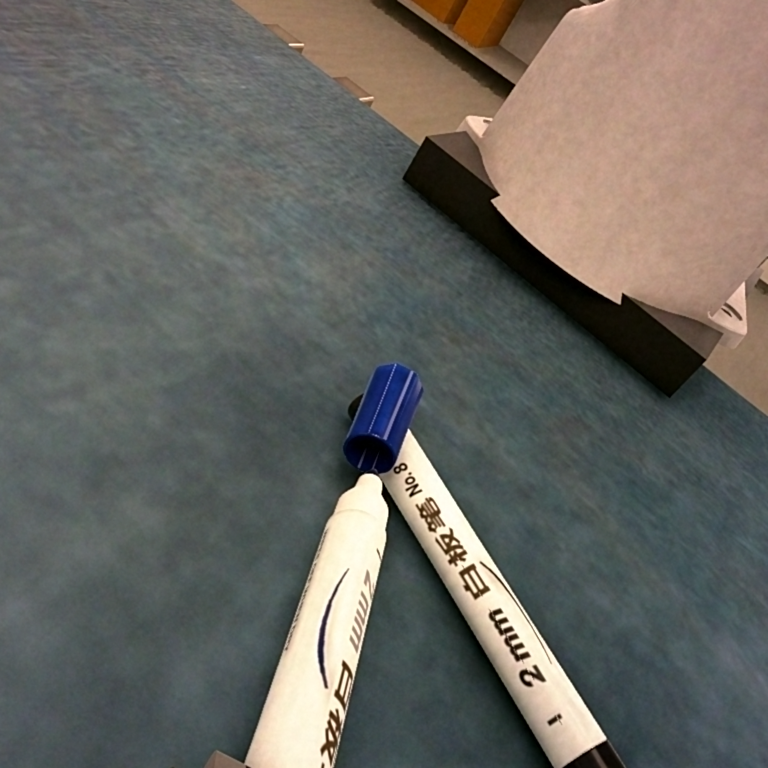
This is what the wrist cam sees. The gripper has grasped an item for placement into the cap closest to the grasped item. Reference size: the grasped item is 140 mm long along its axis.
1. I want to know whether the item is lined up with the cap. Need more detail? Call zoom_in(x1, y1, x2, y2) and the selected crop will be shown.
zoom_in(260, 400, 450, 590)
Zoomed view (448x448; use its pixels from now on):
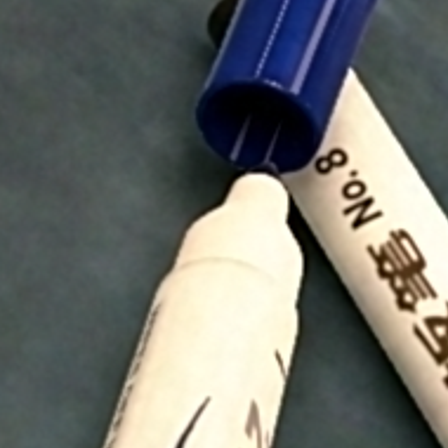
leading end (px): (268, 167)
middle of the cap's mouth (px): (257, 128)
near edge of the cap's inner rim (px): (272, 90)
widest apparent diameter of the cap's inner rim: 116 px
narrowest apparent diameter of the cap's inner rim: 80 px
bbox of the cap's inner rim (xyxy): [202, 84, 313, 170]
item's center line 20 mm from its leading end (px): (236, 276)
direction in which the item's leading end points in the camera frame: [0.15, -0.47, 0.87]
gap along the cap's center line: 2.5 mm
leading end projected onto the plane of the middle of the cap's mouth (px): (273, 152)
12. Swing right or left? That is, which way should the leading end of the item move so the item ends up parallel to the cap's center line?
right
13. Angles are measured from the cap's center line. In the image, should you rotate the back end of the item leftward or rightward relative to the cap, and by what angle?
Leftward, 3°
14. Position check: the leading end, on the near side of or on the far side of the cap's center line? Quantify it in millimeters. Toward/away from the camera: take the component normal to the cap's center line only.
2.7 mm to the far side
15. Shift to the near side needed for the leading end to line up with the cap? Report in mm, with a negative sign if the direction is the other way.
+2.7
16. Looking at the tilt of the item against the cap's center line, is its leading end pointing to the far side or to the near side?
far side
